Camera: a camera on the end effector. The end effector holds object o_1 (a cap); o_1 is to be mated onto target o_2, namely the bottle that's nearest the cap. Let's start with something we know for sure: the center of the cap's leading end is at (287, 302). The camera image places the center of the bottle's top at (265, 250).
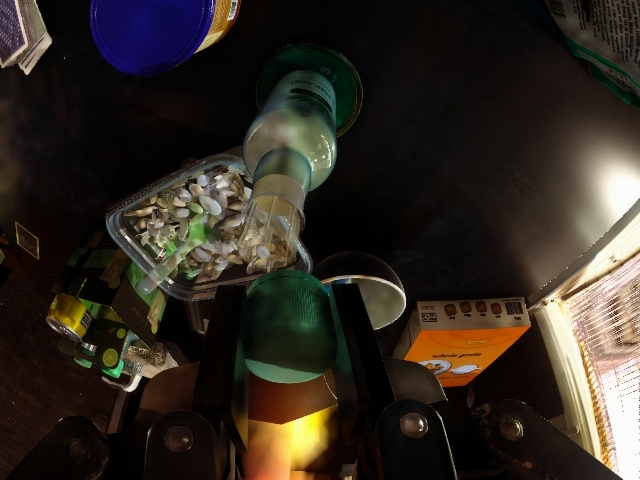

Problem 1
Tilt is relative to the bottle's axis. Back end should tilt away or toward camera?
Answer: away

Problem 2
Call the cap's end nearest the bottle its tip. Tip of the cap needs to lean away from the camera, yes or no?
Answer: No

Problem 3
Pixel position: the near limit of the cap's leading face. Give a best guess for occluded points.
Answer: (293, 269)

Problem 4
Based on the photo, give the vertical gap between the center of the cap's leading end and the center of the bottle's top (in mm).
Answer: 19.0 mm

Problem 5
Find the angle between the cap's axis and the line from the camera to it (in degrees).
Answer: 42°

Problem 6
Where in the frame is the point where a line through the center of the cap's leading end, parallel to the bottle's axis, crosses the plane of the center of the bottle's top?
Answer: (293, 255)

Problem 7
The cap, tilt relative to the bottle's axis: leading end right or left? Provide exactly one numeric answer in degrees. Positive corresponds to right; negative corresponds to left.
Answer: -5

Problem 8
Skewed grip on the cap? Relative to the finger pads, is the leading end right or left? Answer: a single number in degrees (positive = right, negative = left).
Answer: 0
